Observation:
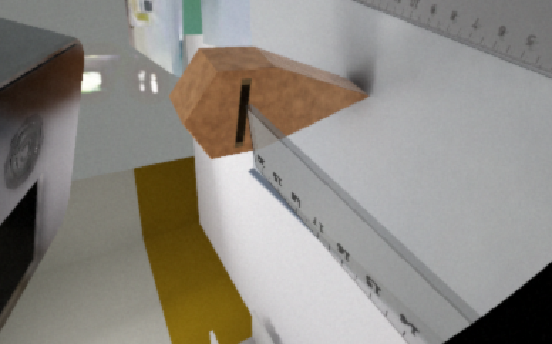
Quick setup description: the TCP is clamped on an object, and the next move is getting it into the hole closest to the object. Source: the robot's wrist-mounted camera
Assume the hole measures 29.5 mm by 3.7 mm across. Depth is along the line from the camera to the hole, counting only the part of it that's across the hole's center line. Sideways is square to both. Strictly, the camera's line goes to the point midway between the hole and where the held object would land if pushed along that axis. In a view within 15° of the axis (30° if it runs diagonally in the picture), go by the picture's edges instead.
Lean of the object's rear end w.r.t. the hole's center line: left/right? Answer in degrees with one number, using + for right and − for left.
6
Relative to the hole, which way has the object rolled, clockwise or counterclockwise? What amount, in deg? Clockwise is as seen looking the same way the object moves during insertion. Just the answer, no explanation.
counterclockwise, 14 deg
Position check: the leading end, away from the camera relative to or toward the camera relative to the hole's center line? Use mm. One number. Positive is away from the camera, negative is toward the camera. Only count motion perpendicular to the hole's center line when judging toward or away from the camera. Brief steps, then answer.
Leading end at (253, 137), hole at (242, 115)
Gap along the axis ≈ 30.0 mm
Pushed straight in, it lands at (221, 93)
Its miss has a component of 29.8 px toward the camera
Scale that way ≈ 1.91 px/mm
Offset = 29.8 / 1.91 = 15.6 mm
=> -15.6
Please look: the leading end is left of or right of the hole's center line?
left
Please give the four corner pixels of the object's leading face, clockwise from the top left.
(245, 105), (250, 102), (260, 165), (255, 167)
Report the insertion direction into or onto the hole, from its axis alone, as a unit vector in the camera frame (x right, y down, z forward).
[-0.50, -0.54, 0.68]
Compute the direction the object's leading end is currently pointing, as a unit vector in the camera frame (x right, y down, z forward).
[-0.58, -0.48, 0.66]
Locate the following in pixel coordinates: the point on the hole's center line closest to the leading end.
(274, 158)
